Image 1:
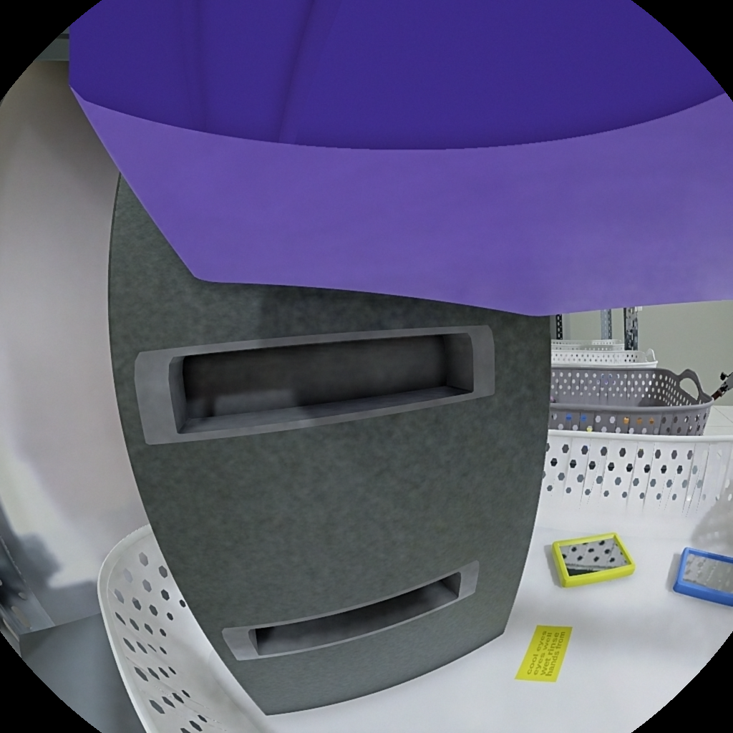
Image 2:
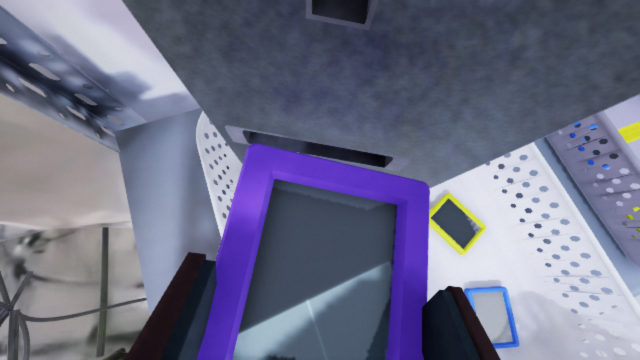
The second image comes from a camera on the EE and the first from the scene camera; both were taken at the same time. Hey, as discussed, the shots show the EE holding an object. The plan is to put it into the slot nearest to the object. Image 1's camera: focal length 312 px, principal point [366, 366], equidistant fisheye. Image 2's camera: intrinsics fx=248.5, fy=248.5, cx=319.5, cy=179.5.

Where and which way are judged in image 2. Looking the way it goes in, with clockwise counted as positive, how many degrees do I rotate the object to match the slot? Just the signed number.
-7
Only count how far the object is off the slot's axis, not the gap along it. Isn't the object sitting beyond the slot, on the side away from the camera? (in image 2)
No
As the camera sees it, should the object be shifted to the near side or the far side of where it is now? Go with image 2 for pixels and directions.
the far side
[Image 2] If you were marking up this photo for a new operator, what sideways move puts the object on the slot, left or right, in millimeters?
Left, 11.0 mm
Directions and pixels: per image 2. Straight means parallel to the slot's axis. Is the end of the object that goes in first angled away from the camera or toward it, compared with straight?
away
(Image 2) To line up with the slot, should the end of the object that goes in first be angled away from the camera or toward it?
toward
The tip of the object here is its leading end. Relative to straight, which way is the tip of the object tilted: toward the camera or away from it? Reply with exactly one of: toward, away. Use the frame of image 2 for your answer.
away
